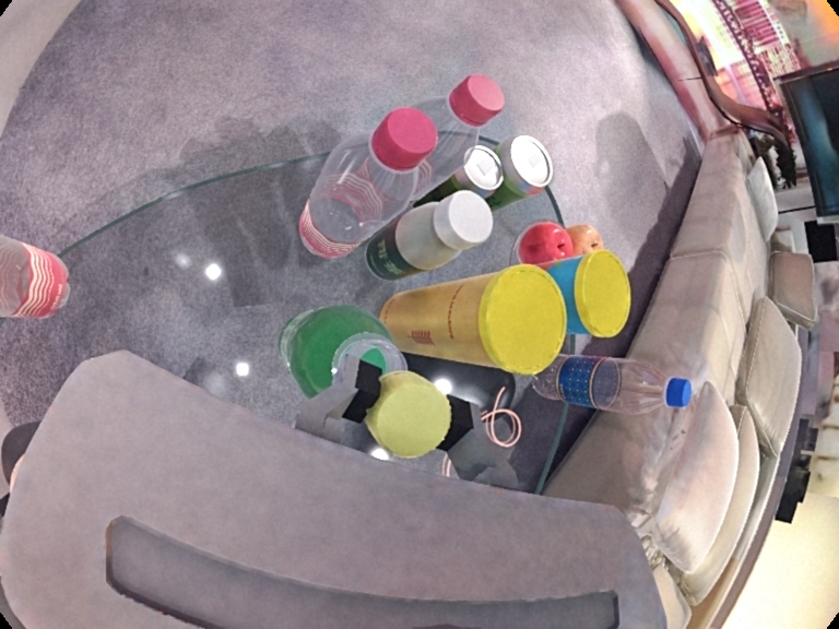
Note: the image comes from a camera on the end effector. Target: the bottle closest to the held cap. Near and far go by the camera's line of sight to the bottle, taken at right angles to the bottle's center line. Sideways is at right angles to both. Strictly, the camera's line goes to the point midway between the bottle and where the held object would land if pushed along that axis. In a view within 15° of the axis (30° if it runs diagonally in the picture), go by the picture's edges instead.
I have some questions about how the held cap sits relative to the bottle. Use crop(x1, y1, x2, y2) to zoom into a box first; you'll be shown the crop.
crop(310, 320, 490, 500)
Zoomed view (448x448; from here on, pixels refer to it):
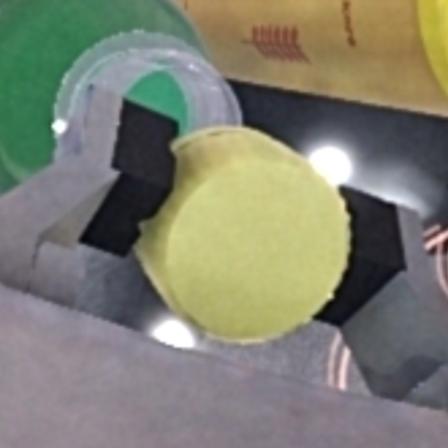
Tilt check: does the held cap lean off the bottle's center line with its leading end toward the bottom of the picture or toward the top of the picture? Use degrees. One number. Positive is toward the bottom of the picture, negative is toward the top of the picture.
-5
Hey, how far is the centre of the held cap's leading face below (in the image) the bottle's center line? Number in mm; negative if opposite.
+9.2
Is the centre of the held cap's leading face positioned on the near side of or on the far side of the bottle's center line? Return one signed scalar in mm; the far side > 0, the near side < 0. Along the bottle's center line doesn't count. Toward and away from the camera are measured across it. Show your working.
Leading end at (224, 219), bottle at (173, 132)
Gap along the axis ≈ 6.2 mm
Pushed straight on, it lands at (210, 211)
Its miss has a component of 67.5 px to the far side
Scale that way ≈ 5.5 px/mm
Offset = 67.5 / 5.5 = 12.3 mm
Answer: +12.3
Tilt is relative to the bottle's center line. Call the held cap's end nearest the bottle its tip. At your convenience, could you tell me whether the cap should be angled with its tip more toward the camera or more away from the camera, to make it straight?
Toward
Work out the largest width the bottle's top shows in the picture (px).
152
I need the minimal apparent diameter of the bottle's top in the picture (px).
142
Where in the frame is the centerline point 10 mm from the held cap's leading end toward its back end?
(241, 235)
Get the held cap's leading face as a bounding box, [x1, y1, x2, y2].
[130, 126, 312, 307]
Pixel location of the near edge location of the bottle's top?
(106, 98)
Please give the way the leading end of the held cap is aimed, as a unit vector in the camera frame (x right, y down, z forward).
[-0.31, 0.00, 0.95]
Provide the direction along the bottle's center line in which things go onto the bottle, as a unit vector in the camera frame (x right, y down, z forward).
[-0.43, 0.03, 0.90]
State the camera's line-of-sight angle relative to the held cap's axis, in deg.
21
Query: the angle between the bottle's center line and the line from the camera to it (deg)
21
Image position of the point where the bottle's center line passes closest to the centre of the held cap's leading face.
(186, 137)
